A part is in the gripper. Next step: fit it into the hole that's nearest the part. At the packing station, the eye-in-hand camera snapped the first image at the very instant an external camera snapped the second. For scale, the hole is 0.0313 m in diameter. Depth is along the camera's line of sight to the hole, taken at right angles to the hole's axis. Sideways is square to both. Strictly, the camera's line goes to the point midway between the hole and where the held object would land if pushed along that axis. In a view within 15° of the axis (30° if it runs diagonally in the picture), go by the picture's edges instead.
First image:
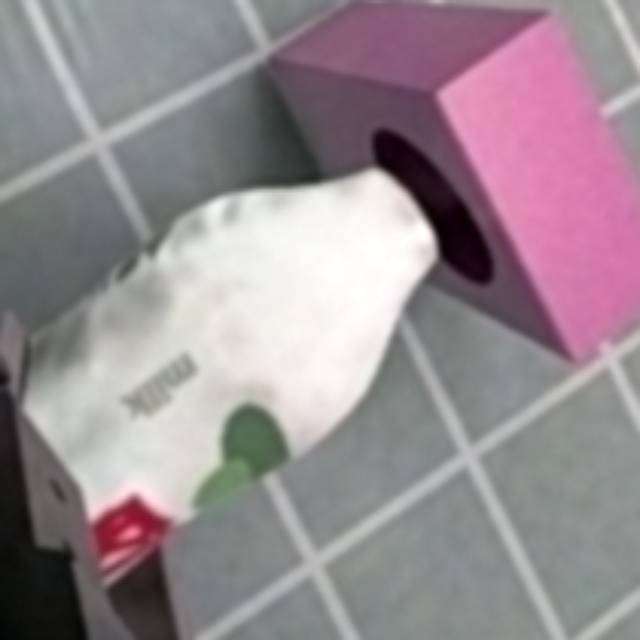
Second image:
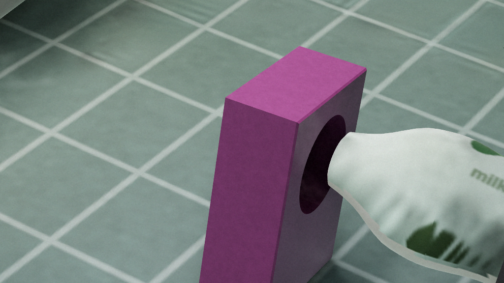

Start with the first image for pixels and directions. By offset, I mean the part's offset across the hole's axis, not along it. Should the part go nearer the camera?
No

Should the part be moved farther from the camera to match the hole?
Yes

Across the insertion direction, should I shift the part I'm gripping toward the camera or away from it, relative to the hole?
I should shift it away from the camera.

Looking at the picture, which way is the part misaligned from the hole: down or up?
Up

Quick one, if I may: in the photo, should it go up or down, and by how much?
Down, 2 mm

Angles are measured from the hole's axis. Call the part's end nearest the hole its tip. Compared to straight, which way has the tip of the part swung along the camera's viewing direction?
Toward the camera
